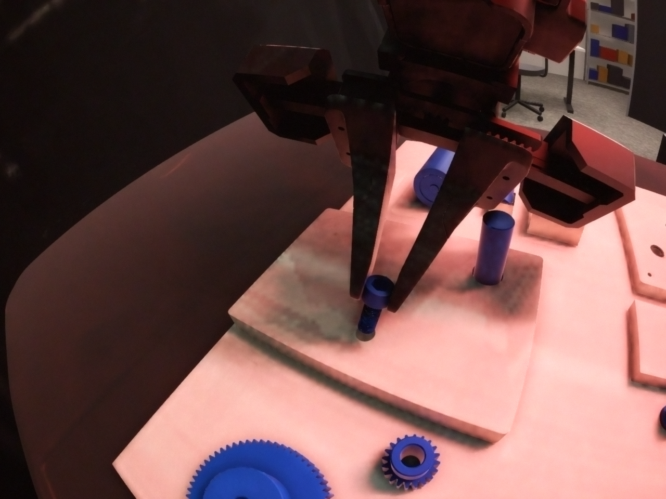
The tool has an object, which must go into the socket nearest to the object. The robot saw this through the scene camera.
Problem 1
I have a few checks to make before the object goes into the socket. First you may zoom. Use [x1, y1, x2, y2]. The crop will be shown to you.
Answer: [310, 270, 410, 370]
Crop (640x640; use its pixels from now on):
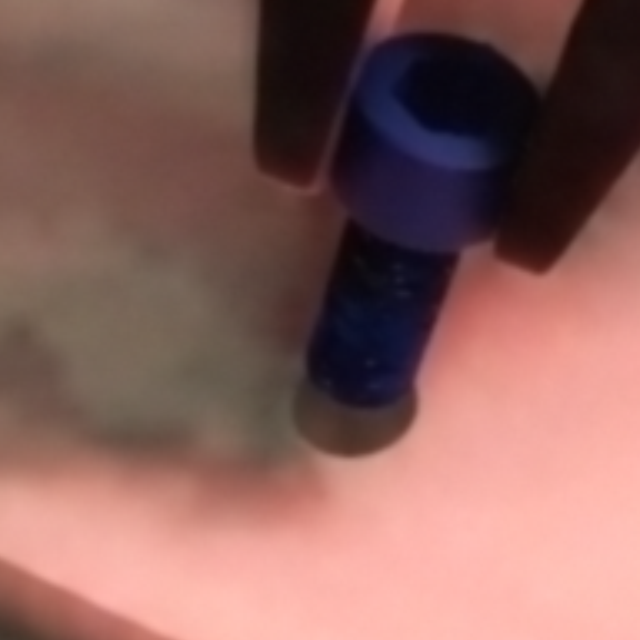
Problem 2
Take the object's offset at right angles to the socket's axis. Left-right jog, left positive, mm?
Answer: 1 mm
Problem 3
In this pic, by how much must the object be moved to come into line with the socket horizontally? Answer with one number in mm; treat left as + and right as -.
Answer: +1 mm
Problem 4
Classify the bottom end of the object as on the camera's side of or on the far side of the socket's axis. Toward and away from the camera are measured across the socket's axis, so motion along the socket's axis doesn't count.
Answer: far side
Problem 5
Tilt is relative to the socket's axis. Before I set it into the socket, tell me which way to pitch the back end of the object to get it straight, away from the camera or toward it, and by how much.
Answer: Toward the camera by 2°
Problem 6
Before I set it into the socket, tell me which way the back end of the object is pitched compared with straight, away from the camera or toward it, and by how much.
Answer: Away from the camera by 2°
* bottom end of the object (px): (359,369)
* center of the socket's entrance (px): (354,404)
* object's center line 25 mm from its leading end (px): (439,128)
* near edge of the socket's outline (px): (363,454)
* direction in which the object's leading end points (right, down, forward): [-0.13, 0.78, 0.61]
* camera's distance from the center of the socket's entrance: 14.6 cm
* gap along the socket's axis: 2 mm
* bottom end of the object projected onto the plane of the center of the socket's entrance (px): (361,383)
